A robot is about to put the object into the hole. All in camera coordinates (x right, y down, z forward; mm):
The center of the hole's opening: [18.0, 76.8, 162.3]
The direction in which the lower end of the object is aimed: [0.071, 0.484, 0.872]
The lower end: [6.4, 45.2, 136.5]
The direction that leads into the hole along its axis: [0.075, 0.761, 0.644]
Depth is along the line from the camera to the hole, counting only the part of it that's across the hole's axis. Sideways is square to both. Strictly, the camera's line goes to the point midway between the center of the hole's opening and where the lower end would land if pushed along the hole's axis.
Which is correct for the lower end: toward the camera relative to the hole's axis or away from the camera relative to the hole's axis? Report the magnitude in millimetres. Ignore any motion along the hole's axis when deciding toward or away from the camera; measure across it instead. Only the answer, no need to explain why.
Away, 1 mm
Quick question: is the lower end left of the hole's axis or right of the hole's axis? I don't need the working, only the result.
Left
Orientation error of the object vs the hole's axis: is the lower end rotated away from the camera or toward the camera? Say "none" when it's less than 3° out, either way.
Away
